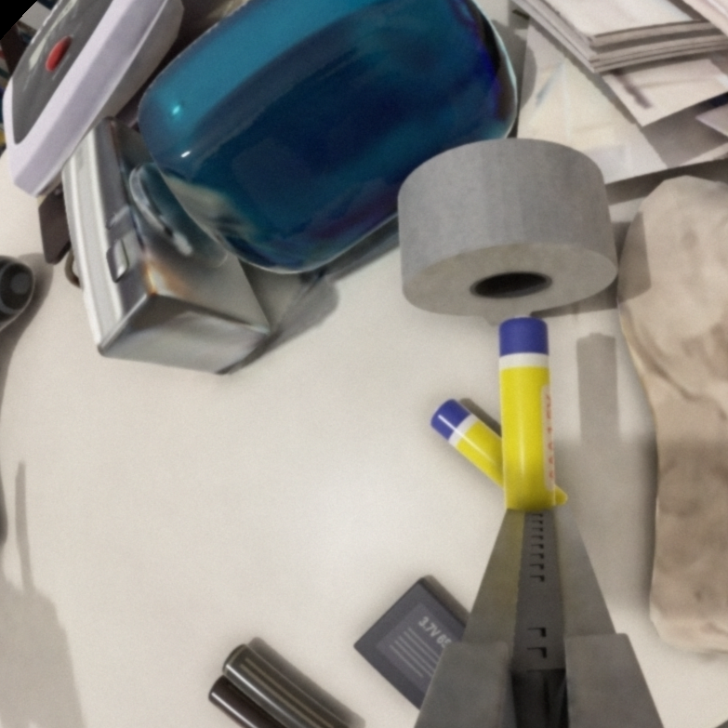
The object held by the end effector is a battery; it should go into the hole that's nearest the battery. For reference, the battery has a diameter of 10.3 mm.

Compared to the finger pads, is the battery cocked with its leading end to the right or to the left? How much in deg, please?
right, 1 deg
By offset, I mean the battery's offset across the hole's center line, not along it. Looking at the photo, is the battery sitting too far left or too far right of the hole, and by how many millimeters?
Too far right, 1.8 mm
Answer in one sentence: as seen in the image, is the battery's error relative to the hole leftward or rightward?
Its error is rightward.
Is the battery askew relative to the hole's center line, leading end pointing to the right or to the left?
right
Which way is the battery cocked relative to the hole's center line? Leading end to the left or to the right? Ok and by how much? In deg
right, 4 deg
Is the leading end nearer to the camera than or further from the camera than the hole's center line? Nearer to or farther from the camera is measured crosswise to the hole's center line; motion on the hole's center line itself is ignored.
nearer
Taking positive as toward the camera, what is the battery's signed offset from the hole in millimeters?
+5.3 mm
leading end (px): (522, 317)
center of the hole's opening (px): (510, 286)
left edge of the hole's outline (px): (474, 290)
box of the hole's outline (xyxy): [474, 273, 547, 297]
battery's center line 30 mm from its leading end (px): (528, 460)
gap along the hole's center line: 9.0 mm
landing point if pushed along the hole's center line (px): (518, 277)
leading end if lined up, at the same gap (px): (515, 324)
